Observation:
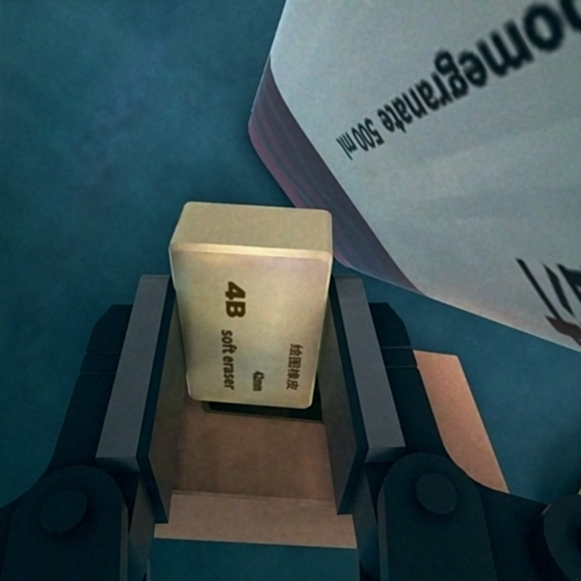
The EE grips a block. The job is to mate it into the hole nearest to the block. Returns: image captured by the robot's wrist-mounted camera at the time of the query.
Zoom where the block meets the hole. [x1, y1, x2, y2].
[60, 160, 410, 510]
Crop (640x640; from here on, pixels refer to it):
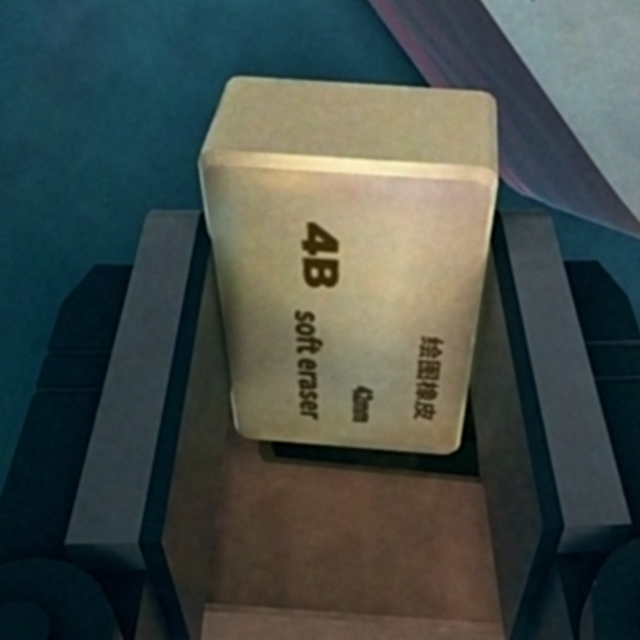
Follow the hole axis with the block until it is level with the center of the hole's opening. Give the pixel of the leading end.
(347, 429)
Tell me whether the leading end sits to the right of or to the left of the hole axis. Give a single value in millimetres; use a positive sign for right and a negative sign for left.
-6
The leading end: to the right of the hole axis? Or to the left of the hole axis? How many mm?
Left, 6 mm
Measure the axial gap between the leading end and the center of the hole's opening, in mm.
4 mm
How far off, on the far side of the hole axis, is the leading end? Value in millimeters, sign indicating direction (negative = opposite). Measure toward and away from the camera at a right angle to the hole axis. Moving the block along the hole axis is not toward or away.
-6
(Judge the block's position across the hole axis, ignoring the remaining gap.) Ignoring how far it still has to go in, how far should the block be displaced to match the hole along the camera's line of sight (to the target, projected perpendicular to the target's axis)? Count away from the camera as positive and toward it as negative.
+6 mm
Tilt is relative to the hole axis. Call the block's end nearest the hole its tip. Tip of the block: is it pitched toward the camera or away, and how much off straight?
Away, 3.6°
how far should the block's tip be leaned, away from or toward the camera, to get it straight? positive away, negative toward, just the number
-3.6°
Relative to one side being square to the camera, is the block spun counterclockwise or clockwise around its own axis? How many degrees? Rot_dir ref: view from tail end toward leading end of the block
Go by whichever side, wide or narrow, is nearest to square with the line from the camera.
Clockwise, 6.7°
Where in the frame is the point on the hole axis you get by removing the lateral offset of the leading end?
(406, 388)
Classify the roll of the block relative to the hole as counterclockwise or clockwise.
Clockwise
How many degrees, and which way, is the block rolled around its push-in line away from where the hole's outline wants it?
4.7° clockwise.
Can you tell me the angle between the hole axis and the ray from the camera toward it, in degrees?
39.3°
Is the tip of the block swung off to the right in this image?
Yes.
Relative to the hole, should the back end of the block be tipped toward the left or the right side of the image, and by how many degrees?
Toward the right side, 10.0 degrees
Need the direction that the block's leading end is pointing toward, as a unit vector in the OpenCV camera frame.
[-0.04, 0.73, 0.68]
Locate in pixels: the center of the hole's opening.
(399, 409)
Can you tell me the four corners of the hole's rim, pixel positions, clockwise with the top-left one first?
(282, 342), (509, 370), (525, 481), (270, 456)
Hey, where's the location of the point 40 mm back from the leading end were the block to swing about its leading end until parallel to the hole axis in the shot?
(425, 155)
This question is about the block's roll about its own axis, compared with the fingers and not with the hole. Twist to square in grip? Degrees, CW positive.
-6.6°
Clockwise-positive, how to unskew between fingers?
-6.6°
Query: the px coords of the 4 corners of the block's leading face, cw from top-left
(256, 361), (460, 374), (458, 459), (237, 445)
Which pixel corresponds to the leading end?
(353, 408)
